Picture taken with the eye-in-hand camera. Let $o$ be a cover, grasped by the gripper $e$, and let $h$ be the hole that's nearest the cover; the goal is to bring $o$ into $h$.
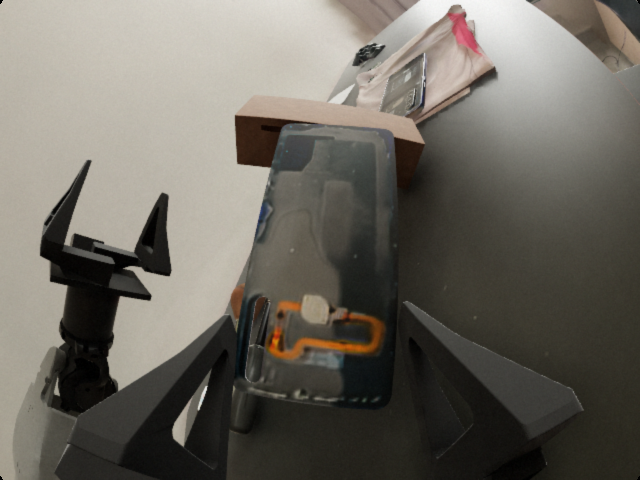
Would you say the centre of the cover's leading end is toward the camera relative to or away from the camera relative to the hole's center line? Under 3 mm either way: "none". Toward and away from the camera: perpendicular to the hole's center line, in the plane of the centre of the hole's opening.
toward
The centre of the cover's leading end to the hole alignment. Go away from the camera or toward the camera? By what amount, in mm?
14.9 mm away
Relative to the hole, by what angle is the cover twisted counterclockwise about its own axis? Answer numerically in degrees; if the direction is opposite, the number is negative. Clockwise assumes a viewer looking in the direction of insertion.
+7
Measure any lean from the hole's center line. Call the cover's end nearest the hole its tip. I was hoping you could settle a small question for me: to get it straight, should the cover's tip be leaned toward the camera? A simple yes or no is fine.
No
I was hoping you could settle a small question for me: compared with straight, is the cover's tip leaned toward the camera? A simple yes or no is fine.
Yes
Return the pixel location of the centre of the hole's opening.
[312, 133]
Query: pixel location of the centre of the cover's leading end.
[337, 125]
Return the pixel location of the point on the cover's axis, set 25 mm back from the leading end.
[335, 152]
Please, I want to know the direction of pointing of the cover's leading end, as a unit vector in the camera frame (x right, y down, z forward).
[0.09, -0.91, 0.41]
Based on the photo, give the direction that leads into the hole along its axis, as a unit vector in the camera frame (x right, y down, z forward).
[0.09, -0.73, 0.68]
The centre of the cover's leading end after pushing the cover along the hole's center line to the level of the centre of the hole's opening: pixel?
[337, 118]
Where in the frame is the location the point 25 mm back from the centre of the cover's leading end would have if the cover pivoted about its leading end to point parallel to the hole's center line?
[335, 141]
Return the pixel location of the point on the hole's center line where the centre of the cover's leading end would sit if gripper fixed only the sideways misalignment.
[310, 140]
